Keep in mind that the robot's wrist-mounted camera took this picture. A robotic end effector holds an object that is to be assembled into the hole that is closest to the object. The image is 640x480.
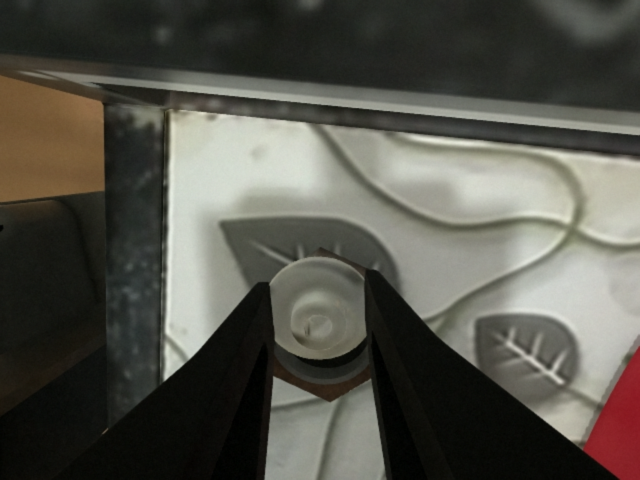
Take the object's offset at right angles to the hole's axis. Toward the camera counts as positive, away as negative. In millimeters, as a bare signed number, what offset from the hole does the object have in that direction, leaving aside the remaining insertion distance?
13.9
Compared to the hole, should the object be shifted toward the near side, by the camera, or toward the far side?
Toward the far side, 13.9 mm.
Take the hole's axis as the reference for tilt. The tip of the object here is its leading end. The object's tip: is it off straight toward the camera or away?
Toward, by 6°.
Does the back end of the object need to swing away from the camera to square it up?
No
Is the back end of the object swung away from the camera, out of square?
Yes
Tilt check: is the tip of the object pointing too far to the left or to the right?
left
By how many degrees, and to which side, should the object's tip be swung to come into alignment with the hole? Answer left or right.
7 degrees, right
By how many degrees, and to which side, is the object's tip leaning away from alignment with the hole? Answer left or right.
7 degrees, left
